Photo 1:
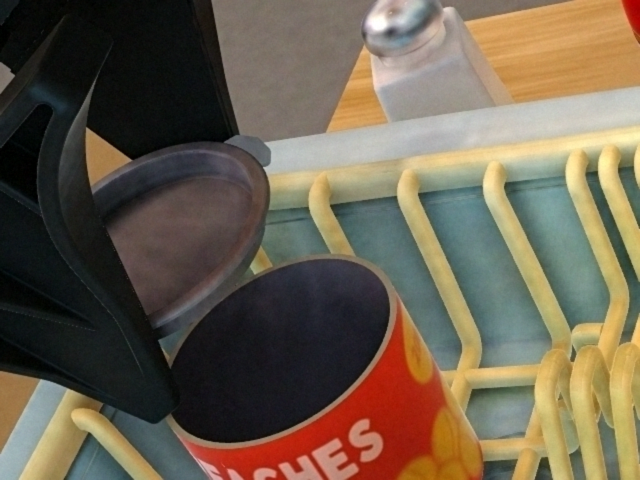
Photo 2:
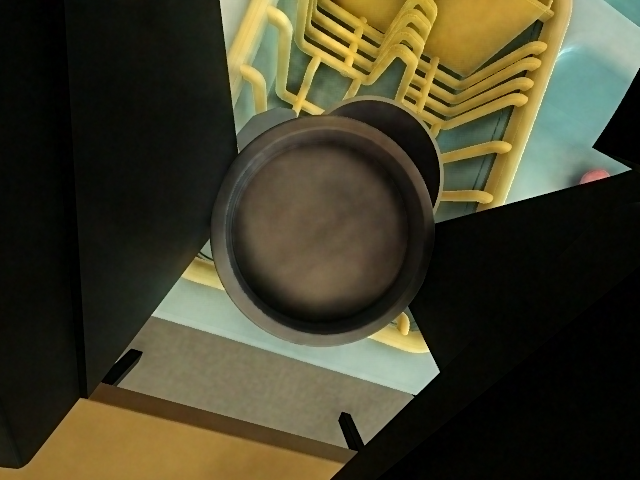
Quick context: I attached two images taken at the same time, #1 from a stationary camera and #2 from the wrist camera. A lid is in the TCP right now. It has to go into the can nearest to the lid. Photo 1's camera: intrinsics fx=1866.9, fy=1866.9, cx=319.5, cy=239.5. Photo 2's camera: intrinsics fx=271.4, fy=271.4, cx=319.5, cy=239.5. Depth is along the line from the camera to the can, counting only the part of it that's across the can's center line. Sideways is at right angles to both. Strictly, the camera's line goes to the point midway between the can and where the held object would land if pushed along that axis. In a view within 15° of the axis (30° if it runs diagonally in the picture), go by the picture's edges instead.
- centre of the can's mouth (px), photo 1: x=277, y=348
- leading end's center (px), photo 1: x=158, y=260
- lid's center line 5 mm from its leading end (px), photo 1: x=149, y=246
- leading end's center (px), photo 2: x=326, y=232
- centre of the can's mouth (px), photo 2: x=373, y=176
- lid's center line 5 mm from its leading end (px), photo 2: x=330, y=233
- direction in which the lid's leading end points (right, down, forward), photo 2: [-0.23, -0.05, 0.97]
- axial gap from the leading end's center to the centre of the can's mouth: 19.4 mm
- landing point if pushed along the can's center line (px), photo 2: x=314, y=231
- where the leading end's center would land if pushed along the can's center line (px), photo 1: x=195, y=315

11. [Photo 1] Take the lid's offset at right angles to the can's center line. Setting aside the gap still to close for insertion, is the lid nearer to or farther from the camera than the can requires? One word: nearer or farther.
farther

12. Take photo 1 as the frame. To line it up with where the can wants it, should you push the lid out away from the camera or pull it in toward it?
Pull in

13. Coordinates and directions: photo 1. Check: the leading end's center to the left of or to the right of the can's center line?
left

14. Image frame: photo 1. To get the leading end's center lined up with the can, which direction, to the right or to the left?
right

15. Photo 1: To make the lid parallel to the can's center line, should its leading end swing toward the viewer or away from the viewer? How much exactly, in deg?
2° toward

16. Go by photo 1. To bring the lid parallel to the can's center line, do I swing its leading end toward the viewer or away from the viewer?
toward

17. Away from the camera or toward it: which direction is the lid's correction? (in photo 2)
Away from the camera.
